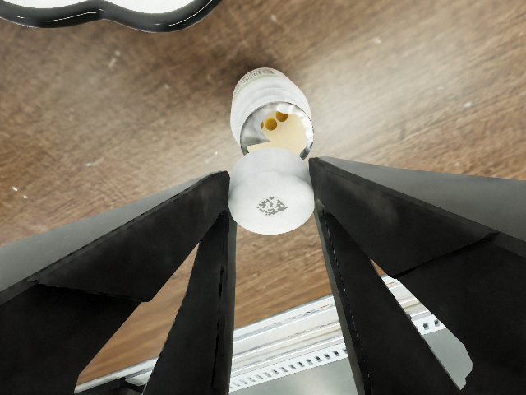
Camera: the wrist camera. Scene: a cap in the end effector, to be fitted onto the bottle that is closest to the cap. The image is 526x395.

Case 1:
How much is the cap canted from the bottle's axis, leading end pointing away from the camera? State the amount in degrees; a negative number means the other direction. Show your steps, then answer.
Leading end at (270, 181)
10 mm back along its center line: (271, 202)
If it were straight, that would be at (273, 199)
The difference has a component of 2.8 px away from the camera
At about 2.77 px/mm, that's 2.8 / 2.77 = 1.0 mm
Its tail end leans asin(1.0 / 10) = 6° that way, so its leading end points toward the camera
Answer: -6
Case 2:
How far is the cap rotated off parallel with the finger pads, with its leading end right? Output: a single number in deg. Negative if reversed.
0
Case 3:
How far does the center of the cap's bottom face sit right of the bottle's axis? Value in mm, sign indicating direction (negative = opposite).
-5.4
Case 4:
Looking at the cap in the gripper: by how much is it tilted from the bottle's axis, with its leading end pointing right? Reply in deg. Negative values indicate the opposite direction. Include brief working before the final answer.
Leading end at (270, 181)
10 mm back along its center line: (271, 202)
If it were straight, that would be at (273, 199)
The difference has a component of 3.1 px left
At about 3.43 px/mm, that's 3.1 / 3.43 = 0.9 mm
Its tail end leans asin(0.9 / 10) = 5° that way, so its leading end points right
Answer: 5
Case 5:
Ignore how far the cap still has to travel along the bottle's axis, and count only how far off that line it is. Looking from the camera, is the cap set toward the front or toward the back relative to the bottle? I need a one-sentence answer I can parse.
It is set toward the back.
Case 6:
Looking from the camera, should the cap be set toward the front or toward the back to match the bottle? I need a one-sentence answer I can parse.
It should be set toward the front.
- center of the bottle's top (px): (277, 140)
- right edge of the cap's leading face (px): (309, 173)
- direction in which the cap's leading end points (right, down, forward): [-0.02, -0.66, 0.75]
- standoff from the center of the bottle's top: 2.3 mm
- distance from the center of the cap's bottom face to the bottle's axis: 13.1 mm
